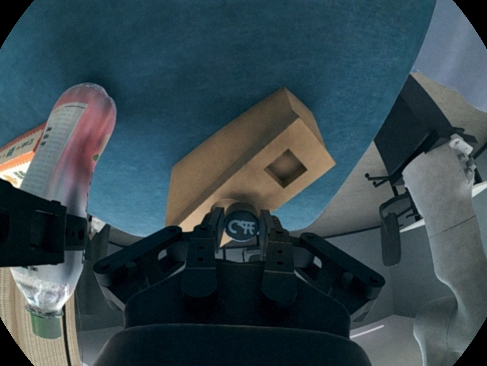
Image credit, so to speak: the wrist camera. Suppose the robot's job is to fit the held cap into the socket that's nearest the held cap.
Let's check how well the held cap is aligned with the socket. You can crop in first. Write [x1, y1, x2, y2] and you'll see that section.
[180, 160, 300, 280]
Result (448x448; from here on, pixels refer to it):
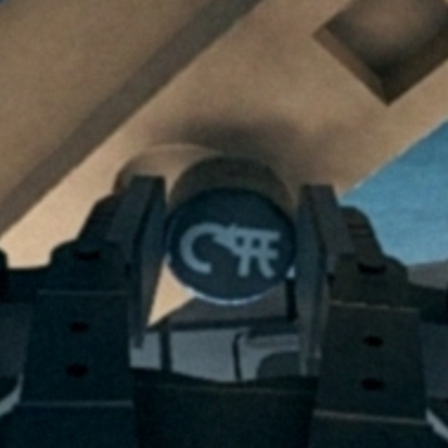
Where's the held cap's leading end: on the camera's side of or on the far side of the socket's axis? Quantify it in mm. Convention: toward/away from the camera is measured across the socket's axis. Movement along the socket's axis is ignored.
camera's side, 2.7 mm
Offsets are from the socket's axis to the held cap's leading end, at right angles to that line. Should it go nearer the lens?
No
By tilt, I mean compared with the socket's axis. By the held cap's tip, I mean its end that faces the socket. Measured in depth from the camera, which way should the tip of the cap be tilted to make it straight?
Toward the camera
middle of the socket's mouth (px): (185, 202)
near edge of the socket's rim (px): (188, 144)
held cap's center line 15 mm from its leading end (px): (229, 241)
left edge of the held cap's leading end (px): (166, 206)
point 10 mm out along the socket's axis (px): (181, 230)
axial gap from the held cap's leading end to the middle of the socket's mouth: 5.1 mm
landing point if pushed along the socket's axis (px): (231, 197)
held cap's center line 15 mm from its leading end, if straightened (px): (229, 257)
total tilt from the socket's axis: 16.8°
